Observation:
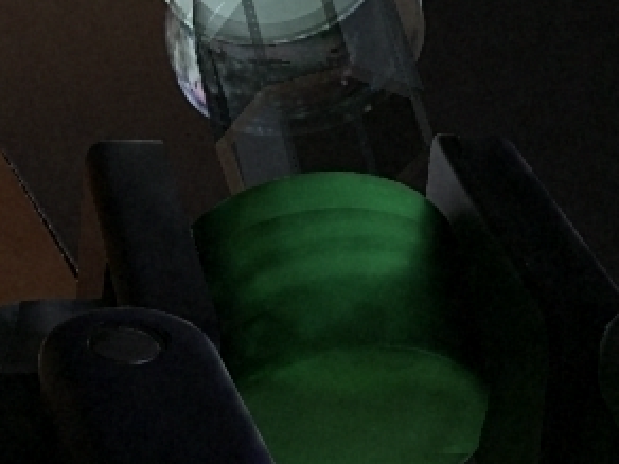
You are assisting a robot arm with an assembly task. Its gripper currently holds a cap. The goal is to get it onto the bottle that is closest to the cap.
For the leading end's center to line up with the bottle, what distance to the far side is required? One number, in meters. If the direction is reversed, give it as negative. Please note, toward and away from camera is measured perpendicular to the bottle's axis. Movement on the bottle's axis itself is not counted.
0.003
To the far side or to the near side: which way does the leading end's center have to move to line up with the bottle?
Far side
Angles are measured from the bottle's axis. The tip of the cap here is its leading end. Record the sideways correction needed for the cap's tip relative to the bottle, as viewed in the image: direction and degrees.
Left, 3°
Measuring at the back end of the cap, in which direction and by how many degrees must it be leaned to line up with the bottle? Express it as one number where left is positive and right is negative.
-3°
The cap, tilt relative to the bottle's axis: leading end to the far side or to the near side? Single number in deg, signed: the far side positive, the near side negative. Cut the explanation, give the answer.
-3
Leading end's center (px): (308, 260)
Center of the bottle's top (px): (327, 146)
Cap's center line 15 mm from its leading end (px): (337, 410)
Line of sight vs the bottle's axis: 47 deg
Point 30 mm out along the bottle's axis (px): (400, 411)
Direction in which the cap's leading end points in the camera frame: [-0.04, -0.69, 0.72]
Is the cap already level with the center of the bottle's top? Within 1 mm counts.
No
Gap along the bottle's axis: 0.015 m
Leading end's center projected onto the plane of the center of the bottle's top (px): (277, 138)
